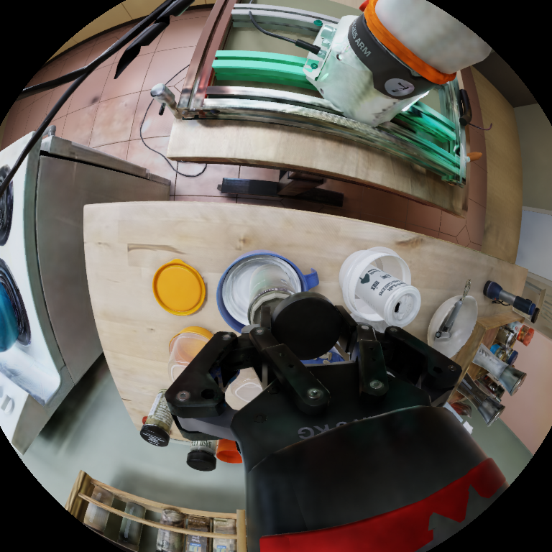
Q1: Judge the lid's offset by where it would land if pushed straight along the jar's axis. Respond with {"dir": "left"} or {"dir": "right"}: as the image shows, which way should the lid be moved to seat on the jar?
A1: {"dir": "left"}
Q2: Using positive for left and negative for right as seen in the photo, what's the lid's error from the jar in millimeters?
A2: -19.2 mm
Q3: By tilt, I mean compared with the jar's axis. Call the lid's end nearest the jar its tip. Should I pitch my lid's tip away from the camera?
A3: No.
